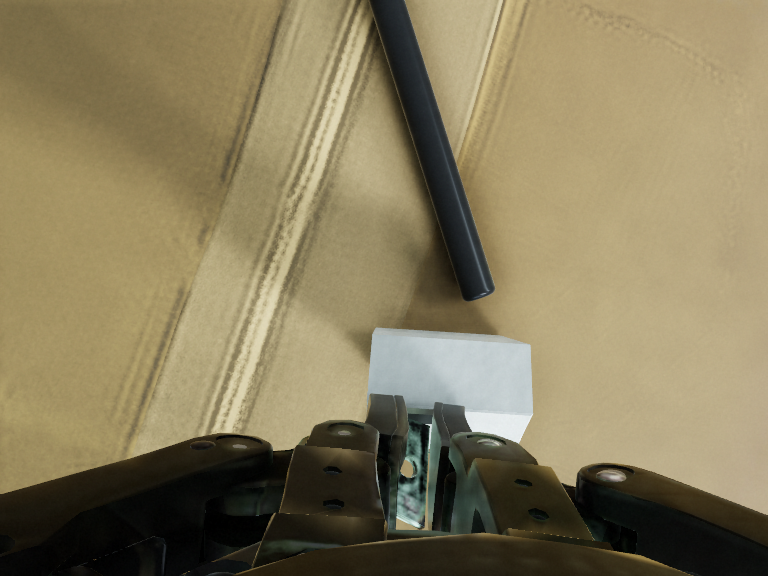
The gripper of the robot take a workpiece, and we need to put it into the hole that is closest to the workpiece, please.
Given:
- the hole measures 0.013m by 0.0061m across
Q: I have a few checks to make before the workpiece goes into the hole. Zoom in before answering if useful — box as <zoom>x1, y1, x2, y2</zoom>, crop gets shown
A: <zoom>300, 360, 500, 560</zoom>
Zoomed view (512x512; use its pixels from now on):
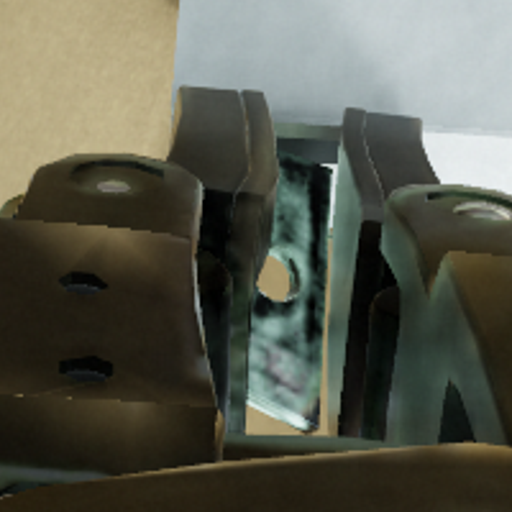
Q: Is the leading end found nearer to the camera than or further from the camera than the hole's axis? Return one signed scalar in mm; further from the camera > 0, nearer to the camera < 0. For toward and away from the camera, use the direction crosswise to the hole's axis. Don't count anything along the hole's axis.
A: -2.7
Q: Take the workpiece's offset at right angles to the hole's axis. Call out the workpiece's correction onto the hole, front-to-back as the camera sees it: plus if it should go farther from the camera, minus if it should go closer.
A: +2.7 mm
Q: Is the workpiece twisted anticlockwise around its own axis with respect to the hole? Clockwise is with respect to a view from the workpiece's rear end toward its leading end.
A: no
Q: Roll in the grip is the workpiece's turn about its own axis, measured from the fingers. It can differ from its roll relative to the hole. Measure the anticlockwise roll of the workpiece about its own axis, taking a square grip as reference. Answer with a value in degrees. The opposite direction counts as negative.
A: -20
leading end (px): (282, 148)
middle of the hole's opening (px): (279, 148)
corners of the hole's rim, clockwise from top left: (212, 132), (349, 141), (344, 165), (212, 156)
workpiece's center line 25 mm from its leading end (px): (266, 416)
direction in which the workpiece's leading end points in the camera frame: [0.07, -0.86, 0.50]
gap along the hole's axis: 1.0 mm
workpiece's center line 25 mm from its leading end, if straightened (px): (268, 415)
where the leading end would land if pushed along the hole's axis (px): (282, 138)
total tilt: 1 degree
